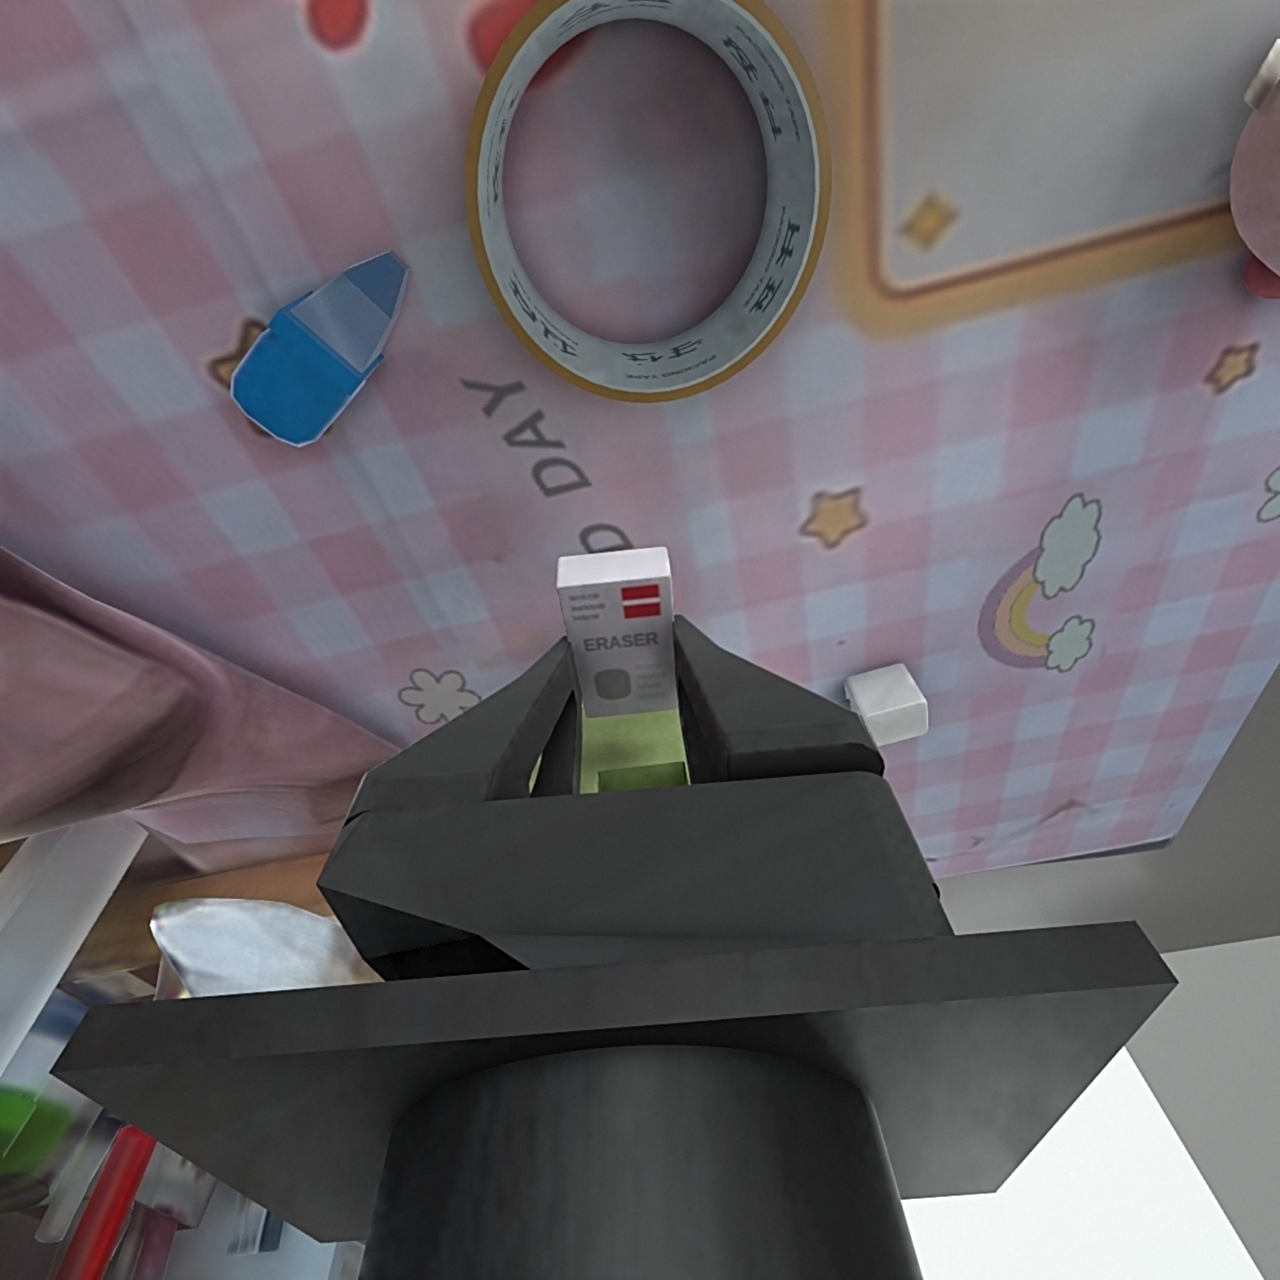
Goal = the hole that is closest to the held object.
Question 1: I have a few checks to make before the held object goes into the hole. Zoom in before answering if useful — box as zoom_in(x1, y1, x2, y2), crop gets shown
zoom_in(440, 550, 810, 920)
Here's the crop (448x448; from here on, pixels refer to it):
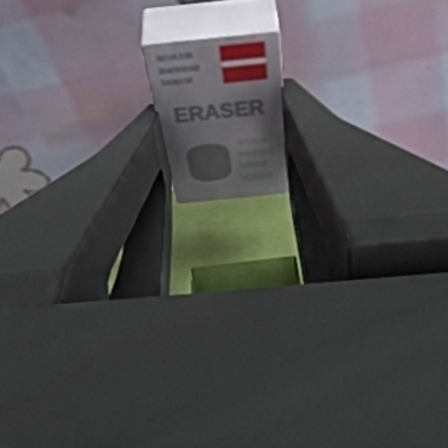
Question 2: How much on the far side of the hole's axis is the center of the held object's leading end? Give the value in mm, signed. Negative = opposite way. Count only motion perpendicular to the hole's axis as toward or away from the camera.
3.4
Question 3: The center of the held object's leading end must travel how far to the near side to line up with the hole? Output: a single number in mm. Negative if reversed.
3.4
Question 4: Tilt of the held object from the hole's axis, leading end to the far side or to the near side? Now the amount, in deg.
Far side, 6 degrees
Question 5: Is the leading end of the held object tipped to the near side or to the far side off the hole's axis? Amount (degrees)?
Far side, 6 degrees
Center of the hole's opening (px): [245, 282]
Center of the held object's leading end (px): [231, 180]
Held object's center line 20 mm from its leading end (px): [222, 118]
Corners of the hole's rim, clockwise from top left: [190, 267], [296, 255], [303, 297], [191, 310]
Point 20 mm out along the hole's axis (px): [237, 227]
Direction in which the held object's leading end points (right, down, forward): [0.08, 0.71, 0.70]
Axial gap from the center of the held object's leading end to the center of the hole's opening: 31.9 mm
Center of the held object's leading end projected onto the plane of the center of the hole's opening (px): [244, 271]
